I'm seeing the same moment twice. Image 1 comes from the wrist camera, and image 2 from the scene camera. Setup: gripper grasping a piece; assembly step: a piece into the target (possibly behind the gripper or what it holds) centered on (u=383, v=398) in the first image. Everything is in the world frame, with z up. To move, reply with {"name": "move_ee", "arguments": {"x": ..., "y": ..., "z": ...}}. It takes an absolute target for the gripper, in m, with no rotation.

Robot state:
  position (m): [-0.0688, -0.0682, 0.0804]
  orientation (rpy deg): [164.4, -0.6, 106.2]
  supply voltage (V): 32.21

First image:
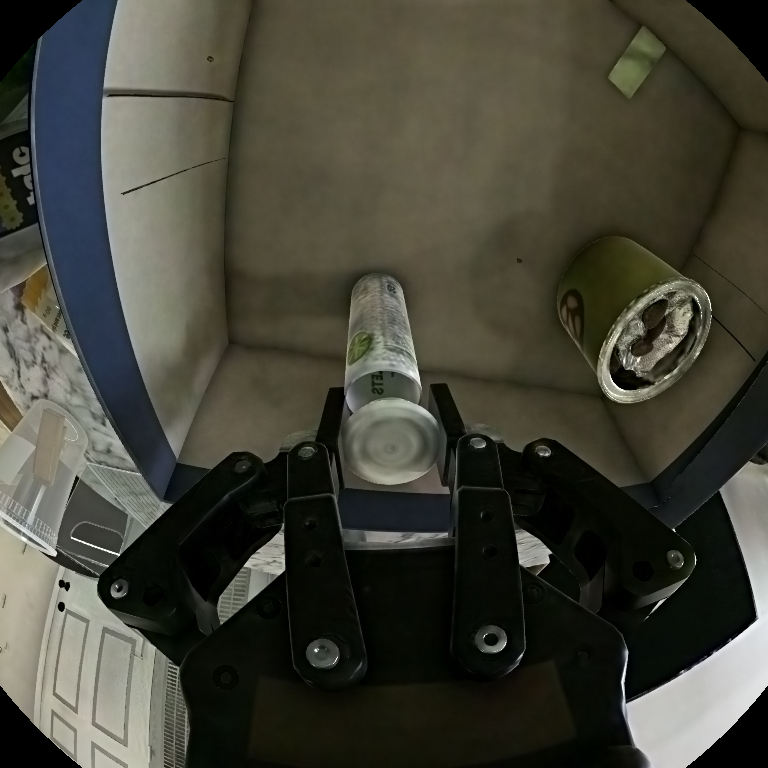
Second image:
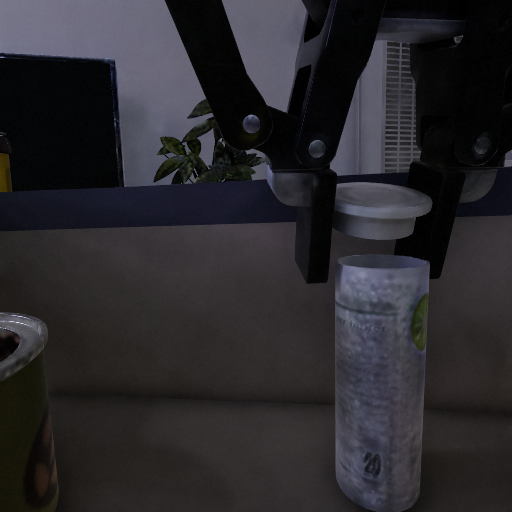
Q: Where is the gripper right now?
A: [-0.0688, -0.0682, 0.0804]
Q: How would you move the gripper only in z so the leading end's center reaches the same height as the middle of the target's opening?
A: {"name": "move_ee", "arguments": {"x": -0.0688, "y": -0.0682, "z": 0.0686}}
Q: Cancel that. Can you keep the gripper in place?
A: {"name": "move_ee", "arguments": {"x": -0.0688, "y": -0.0682, "z": 0.0804}}
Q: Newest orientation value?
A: [164.4, -0.6, 106.2]
